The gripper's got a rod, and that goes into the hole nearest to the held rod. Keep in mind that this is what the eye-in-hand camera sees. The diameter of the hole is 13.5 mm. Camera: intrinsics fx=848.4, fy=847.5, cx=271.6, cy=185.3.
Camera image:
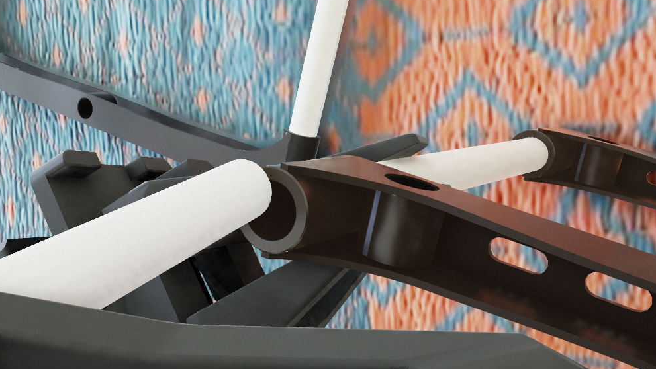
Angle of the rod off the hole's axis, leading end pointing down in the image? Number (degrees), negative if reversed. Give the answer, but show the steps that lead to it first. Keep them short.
Leading end at [243, 189]
50 mm back along its center line: [112, 255]
If it were straight, that would be at [69, 218]
The difference has a component of 44.4 px down in the image
At about 5.98 px/mm, that's 44.4 / 5.98 = 7.4 mm
Its back end leans asin(7.4 / 50) = 9° that way, so its leading end points up in the image
=> -9
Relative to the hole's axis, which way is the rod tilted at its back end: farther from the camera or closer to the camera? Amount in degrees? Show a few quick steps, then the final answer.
If it were straight, the rod would be seen about 37° from end-on
It's seen about 29° from end-on
Its back end leans 37 - 29 = 8° closer to the camera, so its leading end points farther from the camera
=> 8° closer
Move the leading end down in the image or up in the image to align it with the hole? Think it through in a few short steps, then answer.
Leading end at [243, 189], hole at [270, 210]
Gap along the axis ≈ 3.3 mm
Pushed straight in, it lands at [252, 187]
Its miss has a component of 25.3 px up in the image
Scale that way ≈ 4.55 px/mm
Offset = 25.3 / 4.55 = 5.6 mm
=> down
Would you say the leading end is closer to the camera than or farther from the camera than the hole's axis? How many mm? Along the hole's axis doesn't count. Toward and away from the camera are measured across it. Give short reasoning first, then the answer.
Leading end at [243, 189], hole at [270, 210]
Gap along the axis ≈ 3.3 mm
Pushed straight in, it lands at [252, 187]
Its miss has a component of 13.1 px farther from the camera
Scale that way ≈ 3.7 px/mm
Offset = 13.1 / 3.7 = 3.5 mm
=> 3.5 mm farther
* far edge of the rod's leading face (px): [217, 195]
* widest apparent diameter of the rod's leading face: 61 px
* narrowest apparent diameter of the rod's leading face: 53 px
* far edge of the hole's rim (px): [245, 214]
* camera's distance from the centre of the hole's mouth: 18.5 cm
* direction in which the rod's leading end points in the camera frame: [0.40, -0.21, 0.89]
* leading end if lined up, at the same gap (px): [261, 212]
